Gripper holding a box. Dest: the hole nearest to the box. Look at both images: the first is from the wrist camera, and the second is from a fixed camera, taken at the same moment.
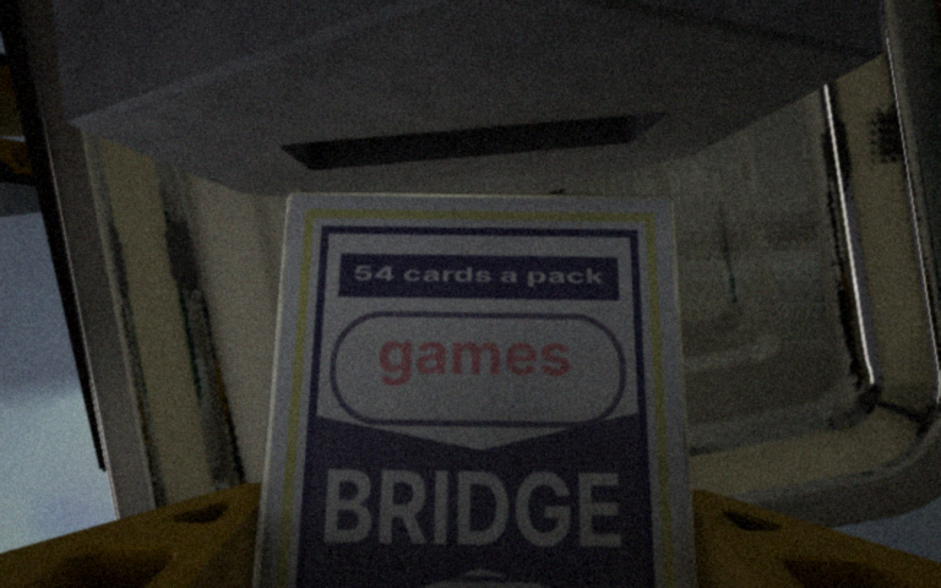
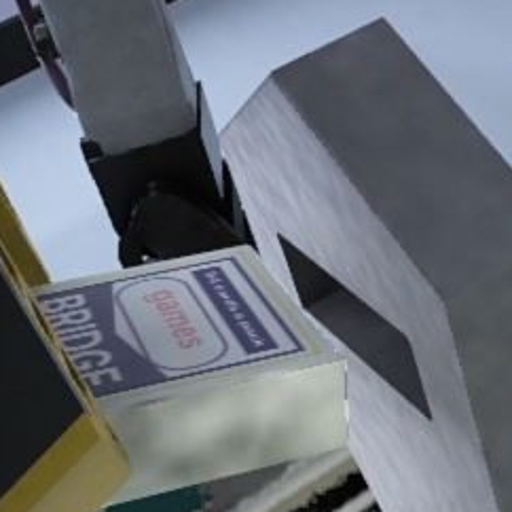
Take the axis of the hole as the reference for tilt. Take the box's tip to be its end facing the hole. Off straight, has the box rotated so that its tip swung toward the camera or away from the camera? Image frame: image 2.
Away from the camera
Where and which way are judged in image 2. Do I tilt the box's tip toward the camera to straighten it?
Yes.
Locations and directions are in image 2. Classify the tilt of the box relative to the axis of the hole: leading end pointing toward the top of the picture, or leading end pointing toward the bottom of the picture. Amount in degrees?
Down, 15°
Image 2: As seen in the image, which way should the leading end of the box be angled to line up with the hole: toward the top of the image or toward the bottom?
top
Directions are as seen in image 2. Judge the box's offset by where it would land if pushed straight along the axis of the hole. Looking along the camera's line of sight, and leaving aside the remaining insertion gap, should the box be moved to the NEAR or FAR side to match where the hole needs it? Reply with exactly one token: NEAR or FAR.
FAR
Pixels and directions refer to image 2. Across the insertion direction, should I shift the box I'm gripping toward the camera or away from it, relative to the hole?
I should shift it away from the camera.
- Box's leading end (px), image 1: (478, 213)
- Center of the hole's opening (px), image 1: (473, 144)
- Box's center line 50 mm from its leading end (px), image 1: (474, 555)
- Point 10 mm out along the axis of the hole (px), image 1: (478, 206)
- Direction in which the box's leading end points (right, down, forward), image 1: [0.01, -0.97, 0.23]
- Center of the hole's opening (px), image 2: (349, 320)
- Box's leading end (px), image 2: (297, 336)
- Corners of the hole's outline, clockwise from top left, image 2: (275, 230), (408, 337), (433, 424), (302, 307)
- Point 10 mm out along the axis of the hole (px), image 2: (307, 343)
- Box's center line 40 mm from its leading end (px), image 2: (99, 380)
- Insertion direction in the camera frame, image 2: [0.86, -0.47, 0.21]
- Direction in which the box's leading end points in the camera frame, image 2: [0.94, -0.22, 0.26]
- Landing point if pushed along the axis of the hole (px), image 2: (345, 310)
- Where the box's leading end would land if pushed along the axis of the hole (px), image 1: (472, 140)
